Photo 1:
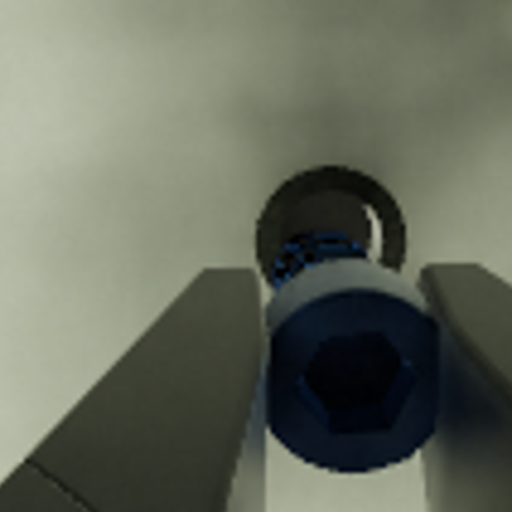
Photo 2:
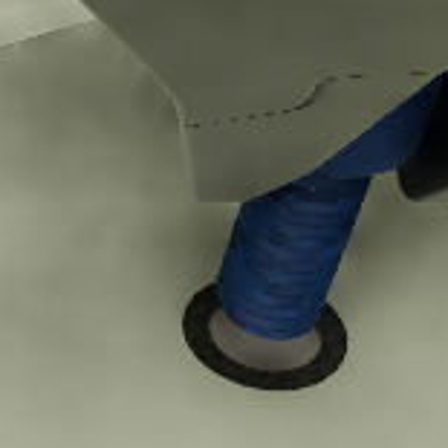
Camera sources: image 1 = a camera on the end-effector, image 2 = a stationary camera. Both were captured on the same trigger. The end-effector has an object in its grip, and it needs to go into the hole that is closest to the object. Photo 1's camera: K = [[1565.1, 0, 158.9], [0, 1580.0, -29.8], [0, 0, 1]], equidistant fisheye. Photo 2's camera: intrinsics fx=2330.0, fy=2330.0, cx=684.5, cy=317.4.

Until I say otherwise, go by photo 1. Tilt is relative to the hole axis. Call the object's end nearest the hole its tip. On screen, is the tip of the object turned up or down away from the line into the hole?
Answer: up
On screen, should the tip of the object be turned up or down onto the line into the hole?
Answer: down
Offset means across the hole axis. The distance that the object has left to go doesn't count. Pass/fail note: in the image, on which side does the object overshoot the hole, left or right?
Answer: Left
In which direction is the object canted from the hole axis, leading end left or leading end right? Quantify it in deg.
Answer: Left, 1 degree
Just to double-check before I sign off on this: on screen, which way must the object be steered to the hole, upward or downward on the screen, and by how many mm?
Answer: Upward, 2.1 mm
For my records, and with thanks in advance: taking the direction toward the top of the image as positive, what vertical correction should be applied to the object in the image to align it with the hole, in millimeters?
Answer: +2.1 mm
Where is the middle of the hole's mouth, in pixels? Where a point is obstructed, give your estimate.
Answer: (331, 242)
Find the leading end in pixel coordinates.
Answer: (320, 275)
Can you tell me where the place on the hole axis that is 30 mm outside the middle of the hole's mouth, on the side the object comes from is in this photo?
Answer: (358, 287)
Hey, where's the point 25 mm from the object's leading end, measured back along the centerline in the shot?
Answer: (348, 364)
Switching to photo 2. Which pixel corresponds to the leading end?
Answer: (267, 299)
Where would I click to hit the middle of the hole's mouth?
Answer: (266, 331)
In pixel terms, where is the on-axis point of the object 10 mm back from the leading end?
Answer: (296, 213)
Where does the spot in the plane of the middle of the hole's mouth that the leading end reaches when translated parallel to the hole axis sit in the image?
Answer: (256, 351)
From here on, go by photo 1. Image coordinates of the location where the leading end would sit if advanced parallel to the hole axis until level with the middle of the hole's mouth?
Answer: (316, 267)
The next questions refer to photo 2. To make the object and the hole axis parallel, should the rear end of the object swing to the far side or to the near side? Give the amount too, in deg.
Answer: Far side, 6 degrees
